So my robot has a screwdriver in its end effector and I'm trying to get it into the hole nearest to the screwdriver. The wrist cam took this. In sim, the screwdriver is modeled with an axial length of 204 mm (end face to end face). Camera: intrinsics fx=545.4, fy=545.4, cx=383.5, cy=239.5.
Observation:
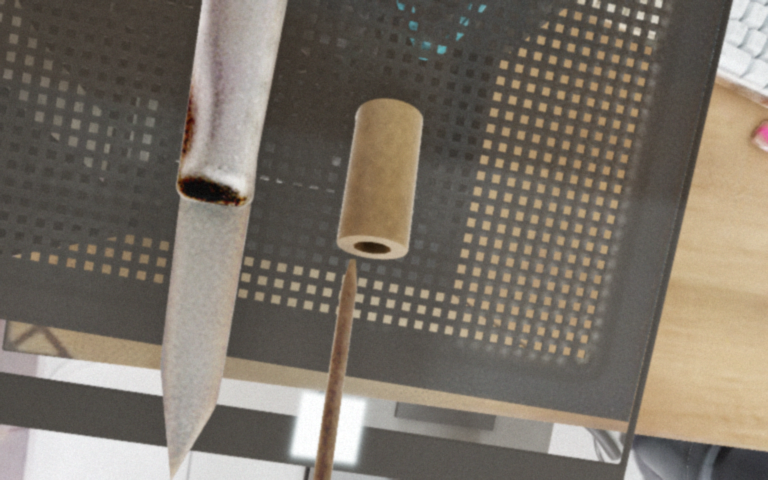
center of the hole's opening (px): x=372, y=248
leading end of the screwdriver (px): x=353, y=260
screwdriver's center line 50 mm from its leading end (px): x=324, y=454
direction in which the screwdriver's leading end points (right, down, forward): [0.11, -0.89, 0.44]
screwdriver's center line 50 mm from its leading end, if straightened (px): x=324, y=454
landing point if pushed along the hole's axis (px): x=354, y=252

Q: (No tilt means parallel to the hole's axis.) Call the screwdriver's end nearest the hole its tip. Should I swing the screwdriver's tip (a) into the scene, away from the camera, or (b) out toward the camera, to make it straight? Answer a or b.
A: b

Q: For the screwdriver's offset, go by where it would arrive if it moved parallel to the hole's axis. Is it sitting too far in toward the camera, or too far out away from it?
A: Too far out away from it

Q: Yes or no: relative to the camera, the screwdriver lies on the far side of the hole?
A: Yes
